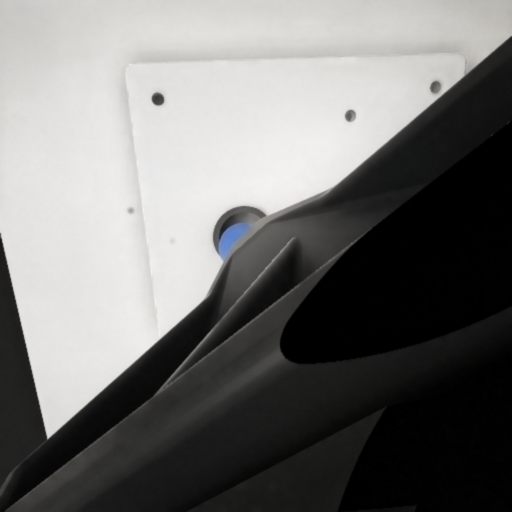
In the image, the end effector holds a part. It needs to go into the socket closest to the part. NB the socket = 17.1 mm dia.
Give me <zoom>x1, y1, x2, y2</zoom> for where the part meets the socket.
<zoom>180, 190, 280, 290</zoom>
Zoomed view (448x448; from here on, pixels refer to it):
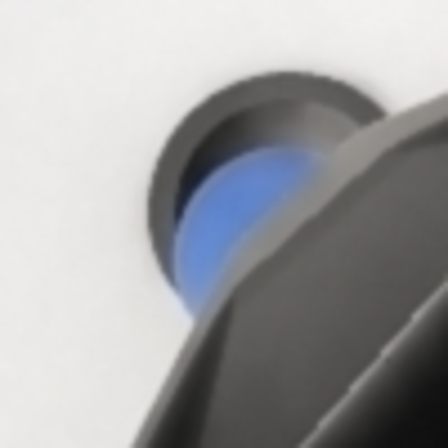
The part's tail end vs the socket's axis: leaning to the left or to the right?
right
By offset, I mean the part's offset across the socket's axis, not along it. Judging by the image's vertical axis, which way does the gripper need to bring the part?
Up
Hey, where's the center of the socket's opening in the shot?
x=287, y=211
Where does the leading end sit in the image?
x=278, y=254
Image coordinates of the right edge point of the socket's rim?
x=399, y=207
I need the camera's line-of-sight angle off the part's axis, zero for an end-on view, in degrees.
18.9°
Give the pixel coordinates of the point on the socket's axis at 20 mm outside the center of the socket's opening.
x=318, y=275
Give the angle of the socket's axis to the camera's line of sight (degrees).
13.5°
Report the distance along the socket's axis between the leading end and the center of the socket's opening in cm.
Can't tell exactly from nearly end-on: probably 0.00 to 1.40 cm. A look from the side would settle it.
